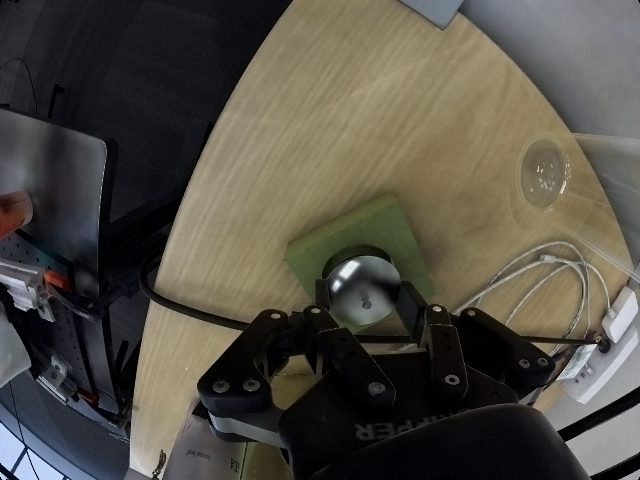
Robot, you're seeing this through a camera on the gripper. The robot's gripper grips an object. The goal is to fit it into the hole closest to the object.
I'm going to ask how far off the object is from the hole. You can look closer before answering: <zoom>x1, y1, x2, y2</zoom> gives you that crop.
<zoom>260, 210, 430, 380</zoom>
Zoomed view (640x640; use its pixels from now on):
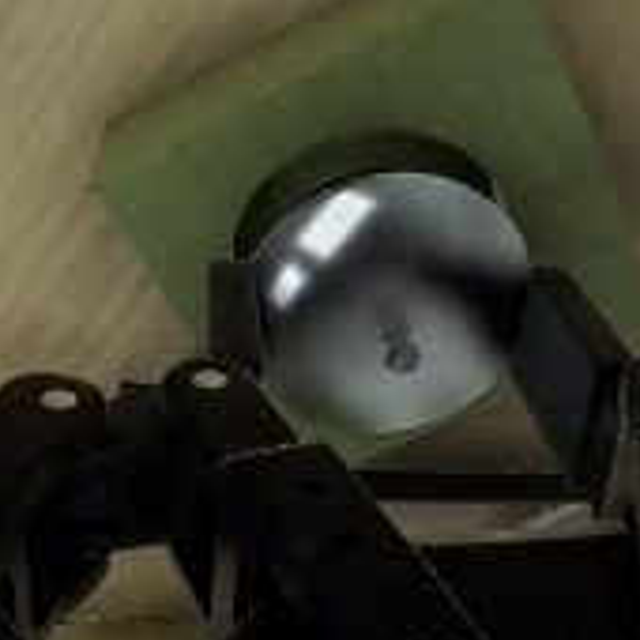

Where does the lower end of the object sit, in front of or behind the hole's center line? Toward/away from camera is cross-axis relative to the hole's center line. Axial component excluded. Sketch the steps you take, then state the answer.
Leading end at (381, 289), hole at (373, 261)
Gap along the axis ≈ 18.3 mm
Pushed straight in, it lands at (368, 240)
Its miss has a component of 21.9 px toward the viewer
Scale that way ≈ 4.54 px/mm
Offset = 21.9 / 4.54 = 4.8 mm
Final answer: in front

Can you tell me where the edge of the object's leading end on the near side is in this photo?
(349, 173)

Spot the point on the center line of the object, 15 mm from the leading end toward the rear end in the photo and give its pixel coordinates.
(395, 335)

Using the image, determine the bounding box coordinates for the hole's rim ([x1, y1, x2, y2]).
[230, 128, 512, 377]

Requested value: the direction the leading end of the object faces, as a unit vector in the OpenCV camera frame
[-0.02, -0.34, 0.94]

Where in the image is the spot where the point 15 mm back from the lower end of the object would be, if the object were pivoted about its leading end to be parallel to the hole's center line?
(394, 337)

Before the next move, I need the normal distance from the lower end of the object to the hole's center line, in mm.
4.8 mm
